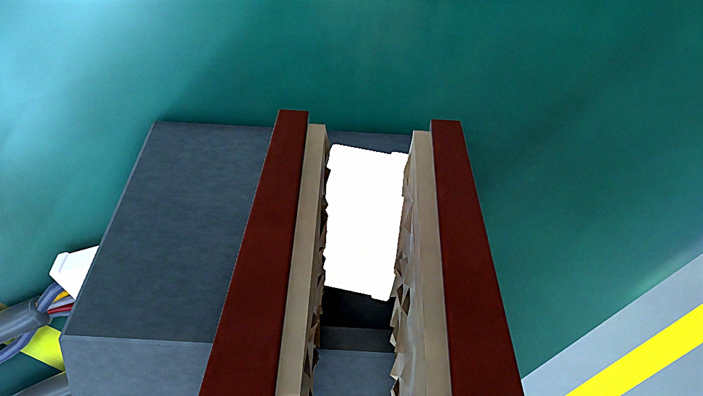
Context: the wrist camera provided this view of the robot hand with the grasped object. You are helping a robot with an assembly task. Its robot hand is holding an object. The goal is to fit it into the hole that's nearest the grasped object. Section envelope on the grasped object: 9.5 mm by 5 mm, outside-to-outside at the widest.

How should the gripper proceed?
Swing the object's back end 4° away from the viewer, pivoting on its leading end. Turn it 11° anticlockwise, as seen from its back end. Shift the object 4.4 mm toward the viewer. Then guide it straight in.
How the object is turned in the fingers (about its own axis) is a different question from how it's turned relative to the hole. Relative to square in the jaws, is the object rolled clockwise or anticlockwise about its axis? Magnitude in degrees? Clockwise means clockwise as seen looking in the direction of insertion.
11° clockwise
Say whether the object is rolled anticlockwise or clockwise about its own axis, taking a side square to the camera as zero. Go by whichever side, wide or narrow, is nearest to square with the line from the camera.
Clockwise
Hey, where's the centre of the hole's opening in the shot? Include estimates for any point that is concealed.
(351, 306)
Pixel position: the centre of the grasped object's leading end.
(356, 281)
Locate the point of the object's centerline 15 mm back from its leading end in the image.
(364, 195)
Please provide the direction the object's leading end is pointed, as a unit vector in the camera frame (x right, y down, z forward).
[-0.06, 0.76, 0.65]
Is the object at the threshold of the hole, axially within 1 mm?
Yes
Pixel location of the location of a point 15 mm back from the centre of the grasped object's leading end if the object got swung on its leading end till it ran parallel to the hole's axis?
(363, 188)
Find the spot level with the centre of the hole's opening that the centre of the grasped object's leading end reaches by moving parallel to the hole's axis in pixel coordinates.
(356, 283)
